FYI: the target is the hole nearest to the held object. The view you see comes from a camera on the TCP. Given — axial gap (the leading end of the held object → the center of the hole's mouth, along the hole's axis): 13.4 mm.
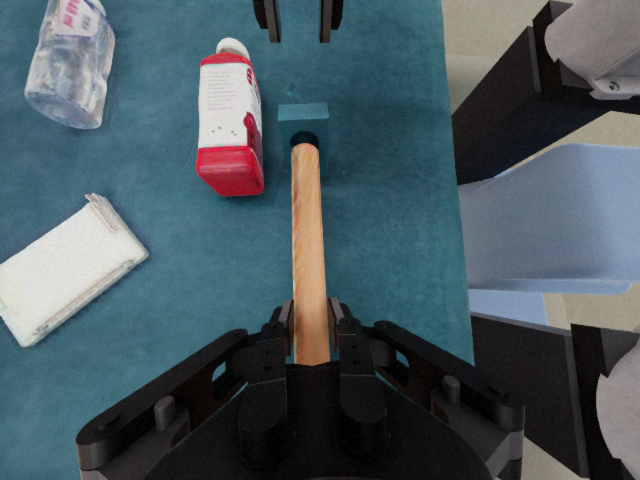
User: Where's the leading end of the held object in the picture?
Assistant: [304, 152]
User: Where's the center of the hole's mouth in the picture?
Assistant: [304, 144]
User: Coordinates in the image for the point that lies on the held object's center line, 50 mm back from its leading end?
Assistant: [306, 198]
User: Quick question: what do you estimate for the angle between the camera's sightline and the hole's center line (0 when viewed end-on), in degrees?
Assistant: 37 degrees
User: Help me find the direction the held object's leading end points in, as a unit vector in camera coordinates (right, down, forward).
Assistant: [-0.05, -0.96, 0.27]
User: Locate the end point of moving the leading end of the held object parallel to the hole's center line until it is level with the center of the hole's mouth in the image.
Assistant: [304, 143]
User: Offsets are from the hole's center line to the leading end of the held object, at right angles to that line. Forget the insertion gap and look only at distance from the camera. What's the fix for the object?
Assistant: Move it away from the camera.
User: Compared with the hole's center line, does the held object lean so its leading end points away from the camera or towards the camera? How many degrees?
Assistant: towards, 12 degrees
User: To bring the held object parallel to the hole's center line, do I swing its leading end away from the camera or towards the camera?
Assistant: away
